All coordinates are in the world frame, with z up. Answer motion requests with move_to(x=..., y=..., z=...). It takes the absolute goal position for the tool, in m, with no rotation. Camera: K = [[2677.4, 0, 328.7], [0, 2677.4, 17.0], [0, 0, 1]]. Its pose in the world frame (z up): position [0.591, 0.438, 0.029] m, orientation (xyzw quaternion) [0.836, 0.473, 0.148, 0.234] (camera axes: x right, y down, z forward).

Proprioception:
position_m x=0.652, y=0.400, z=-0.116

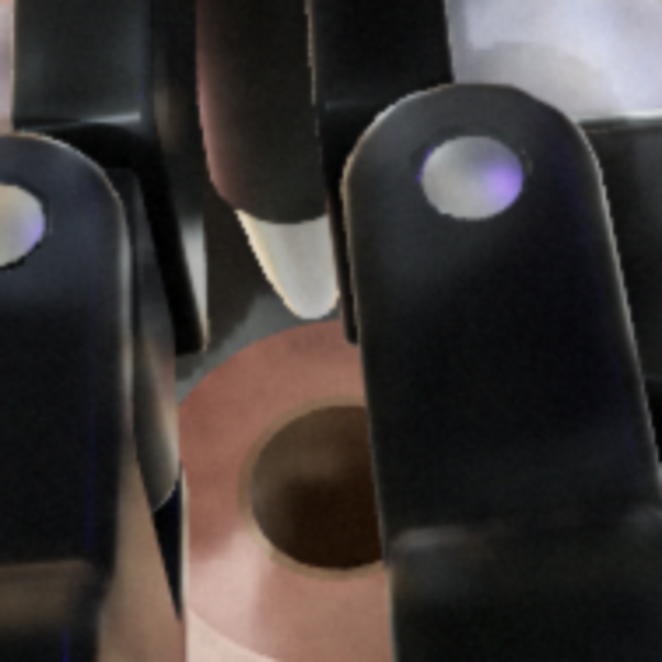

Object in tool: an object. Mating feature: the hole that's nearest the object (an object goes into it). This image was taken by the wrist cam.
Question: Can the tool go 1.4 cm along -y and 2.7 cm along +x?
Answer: move_to(x=0.679, y=0.386, z=-0.116)
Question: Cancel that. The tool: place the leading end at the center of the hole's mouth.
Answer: move_to(x=0.678, y=0.388, z=-0.127)
